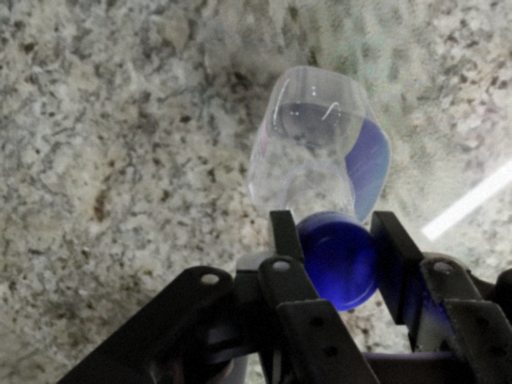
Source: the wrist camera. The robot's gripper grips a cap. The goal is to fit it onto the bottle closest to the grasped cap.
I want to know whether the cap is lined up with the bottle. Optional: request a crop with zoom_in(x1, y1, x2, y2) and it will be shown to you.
zoom_in(240, 110, 450, 320)
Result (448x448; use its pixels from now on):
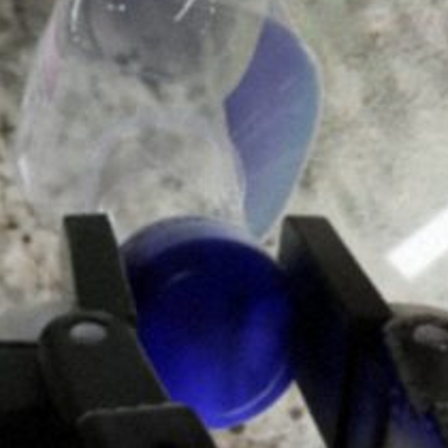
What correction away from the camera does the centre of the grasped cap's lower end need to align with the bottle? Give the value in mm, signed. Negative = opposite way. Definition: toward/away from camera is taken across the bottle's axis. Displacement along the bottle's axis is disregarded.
-3.9
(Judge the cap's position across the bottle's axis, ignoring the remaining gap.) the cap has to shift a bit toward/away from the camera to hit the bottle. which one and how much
toward, 3.9 mm
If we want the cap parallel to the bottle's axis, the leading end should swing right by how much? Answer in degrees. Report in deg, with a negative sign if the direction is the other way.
9
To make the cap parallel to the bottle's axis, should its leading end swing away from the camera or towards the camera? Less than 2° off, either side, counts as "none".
Towards
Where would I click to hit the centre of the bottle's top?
(162,232)
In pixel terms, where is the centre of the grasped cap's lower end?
(188,304)
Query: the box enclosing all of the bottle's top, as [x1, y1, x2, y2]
[93, 167, 233, 293]
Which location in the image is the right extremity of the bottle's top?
(234,229)
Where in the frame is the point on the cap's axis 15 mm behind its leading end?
(206,332)
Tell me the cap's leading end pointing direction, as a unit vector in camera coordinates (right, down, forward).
[-0.04, -0.15, 0.99]
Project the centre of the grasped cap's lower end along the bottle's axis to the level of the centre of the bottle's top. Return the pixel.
(184,250)
